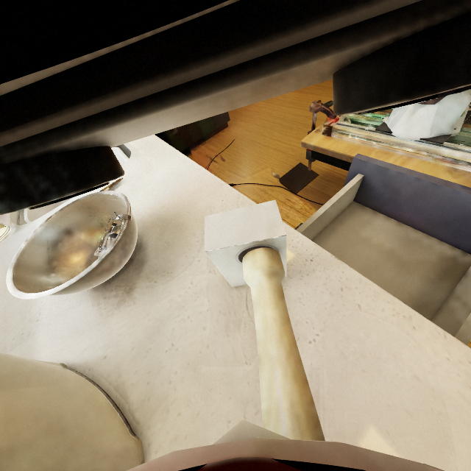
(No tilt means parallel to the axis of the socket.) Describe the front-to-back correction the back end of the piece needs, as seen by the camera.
Leaning away from the camera

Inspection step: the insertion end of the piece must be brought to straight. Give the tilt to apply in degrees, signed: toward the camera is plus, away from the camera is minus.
5.2°

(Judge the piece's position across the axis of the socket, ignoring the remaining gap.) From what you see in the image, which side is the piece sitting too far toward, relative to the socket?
The right
